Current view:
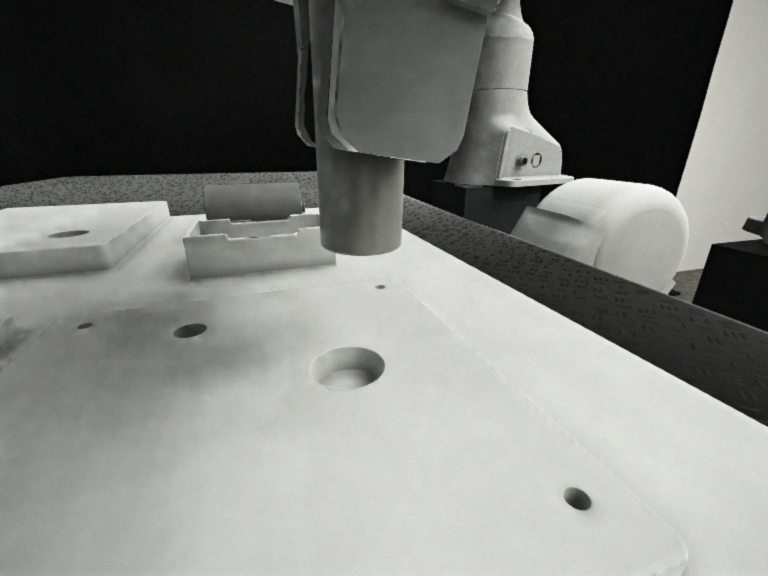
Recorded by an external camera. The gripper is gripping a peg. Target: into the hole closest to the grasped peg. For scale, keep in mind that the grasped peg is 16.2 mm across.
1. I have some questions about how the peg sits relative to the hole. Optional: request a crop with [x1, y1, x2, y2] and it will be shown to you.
[200, 150, 560, 510]
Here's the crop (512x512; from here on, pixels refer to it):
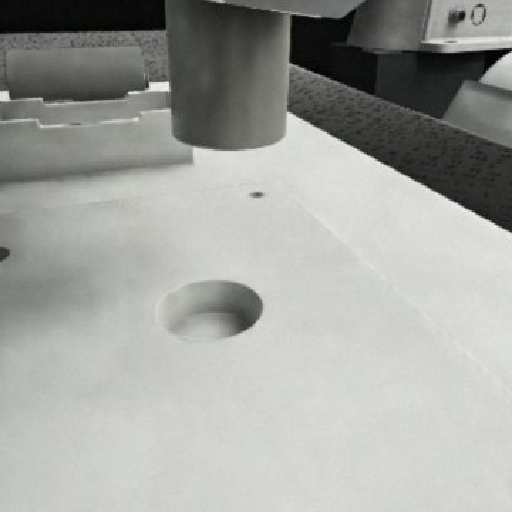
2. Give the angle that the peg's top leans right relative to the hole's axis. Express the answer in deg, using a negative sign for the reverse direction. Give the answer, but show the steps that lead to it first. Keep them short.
Lower end at (229, 135)
10 mm back along its center line: (229, 63)
If it were straight, that would be at (227, 63)
The difference has a component of 1.5 px right
At about 7.4 px/mm, that's 1.5 / 7.4 = 0.2 mm
Its top leans asin(0.2 / 10) = 1° that way, so its lower end points left
So: 1
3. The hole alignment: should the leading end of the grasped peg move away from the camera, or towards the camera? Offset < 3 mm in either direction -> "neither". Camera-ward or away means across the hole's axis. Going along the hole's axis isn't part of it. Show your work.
Lower end at (229, 135), hole at (209, 306)
Gap along the axis ≈ 29.4 mm
Pushed straight in, it lands at (234, 310)
Its miss has a component of 4.9 px towards the camera
Scale that way ≈ 3.46 px/mm
Offset = 4.9 / 3.46 = 1.4 mm
So: neither
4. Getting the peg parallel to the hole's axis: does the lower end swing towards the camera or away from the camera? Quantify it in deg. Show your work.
Lower end at (229, 135)
10 mm back along its center line: (229, 63)
If it were straight, that would be at (227, 63)
The difference has a component of 0.1 px towards the camera
At about 0.98 px/mm, that's 0.1 / 0.98 = 0.1 mm
Its top leans asin(0.1 / 10) = 1° that way, so its lower end points away from the camera
So: towards, 1°
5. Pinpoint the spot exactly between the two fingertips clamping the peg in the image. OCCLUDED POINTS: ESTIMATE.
(220, 13)
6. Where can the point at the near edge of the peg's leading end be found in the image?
(231, 151)
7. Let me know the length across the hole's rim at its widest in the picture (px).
105 px
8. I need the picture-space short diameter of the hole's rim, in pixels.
59 px
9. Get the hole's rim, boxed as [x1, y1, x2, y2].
[156, 279, 261, 339]
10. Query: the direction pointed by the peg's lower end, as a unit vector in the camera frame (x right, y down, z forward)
[-0.02, 0.93, 0.38]
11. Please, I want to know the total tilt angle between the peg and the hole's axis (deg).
1°
